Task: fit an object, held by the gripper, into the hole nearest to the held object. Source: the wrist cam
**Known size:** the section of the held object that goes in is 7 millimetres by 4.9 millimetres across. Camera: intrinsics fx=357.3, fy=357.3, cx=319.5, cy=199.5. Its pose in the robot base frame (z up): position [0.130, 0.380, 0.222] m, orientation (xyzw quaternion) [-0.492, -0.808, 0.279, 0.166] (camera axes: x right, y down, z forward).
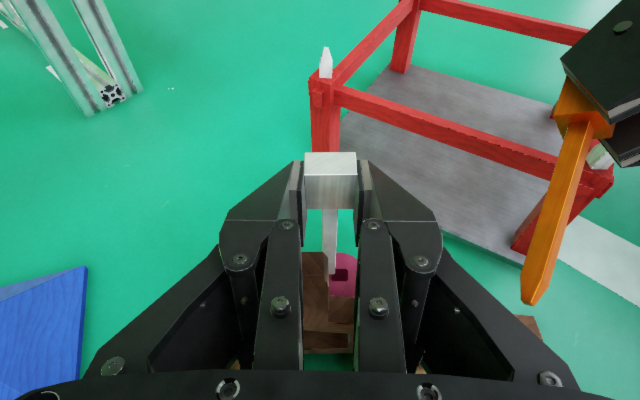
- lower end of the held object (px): (328,272)
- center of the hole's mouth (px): (339,274)
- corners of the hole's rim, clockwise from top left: (330,268), (347,268), (348,281), (330,281)
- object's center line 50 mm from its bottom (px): (329,219)
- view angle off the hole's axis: 26°
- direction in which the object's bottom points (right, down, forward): [0.01, 0.64, 0.77]
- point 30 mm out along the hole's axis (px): (341,247)
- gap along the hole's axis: 0.002 m
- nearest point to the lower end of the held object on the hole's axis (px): (339,273)
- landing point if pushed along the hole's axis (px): (328,274)
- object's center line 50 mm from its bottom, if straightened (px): (330,222)

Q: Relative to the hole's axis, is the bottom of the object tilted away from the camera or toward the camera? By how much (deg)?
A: toward, 2°

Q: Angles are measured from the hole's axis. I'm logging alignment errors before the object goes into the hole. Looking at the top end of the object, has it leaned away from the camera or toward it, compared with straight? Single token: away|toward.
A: away

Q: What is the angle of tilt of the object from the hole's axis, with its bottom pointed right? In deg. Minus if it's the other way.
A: 1

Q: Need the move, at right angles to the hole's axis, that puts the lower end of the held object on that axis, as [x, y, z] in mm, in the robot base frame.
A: [-2.5, 5.5, 0.0]

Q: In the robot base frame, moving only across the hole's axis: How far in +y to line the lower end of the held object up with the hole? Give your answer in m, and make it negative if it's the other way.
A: 0.006

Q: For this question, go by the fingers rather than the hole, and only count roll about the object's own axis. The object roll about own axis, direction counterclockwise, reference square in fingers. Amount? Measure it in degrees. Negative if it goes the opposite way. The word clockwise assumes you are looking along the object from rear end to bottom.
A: 2

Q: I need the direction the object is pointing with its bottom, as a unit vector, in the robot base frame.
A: [0.02, 0.02, -1.00]

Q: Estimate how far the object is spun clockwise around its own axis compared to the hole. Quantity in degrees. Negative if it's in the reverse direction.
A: 0
